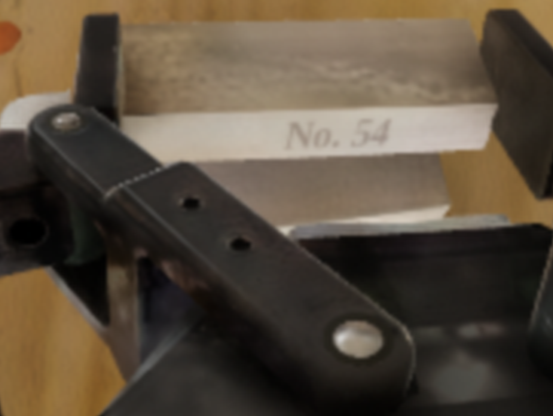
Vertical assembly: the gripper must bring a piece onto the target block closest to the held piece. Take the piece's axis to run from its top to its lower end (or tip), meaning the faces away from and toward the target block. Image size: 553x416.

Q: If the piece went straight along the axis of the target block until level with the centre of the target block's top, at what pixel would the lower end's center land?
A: (291, 145)
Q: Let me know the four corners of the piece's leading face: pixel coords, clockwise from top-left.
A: (115, 72), (452, 64), (483, 150), (115, 164)
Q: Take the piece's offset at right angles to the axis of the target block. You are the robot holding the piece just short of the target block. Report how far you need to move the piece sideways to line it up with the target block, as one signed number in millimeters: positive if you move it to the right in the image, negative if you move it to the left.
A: -1.1 mm
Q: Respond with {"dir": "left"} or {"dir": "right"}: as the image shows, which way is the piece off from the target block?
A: {"dir": "right"}
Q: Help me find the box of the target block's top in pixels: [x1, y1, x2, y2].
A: [103, 106, 454, 247]
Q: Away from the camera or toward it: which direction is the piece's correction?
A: Toward the camera.
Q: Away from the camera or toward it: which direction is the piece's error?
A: Away from the camera.
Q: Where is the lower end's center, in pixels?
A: (298, 111)
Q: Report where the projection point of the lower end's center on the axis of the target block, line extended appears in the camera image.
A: (286, 143)
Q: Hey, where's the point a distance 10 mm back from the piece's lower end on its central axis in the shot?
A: (305, 78)
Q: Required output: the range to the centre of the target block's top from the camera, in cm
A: 18.9 cm
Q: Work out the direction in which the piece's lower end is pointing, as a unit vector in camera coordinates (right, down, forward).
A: [-0.02, 0.70, 0.71]
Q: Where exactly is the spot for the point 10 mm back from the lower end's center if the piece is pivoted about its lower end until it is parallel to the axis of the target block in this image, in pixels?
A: (304, 88)
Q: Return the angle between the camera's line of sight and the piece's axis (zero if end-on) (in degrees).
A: 42
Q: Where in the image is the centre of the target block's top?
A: (279, 175)
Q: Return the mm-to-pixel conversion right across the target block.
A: 4.5
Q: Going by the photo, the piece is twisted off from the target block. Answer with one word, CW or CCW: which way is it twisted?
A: CW
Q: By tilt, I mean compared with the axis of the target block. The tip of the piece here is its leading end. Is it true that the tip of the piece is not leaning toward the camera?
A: No
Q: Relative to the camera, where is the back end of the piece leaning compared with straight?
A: Away from the camera
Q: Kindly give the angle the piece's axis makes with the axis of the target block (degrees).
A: 15
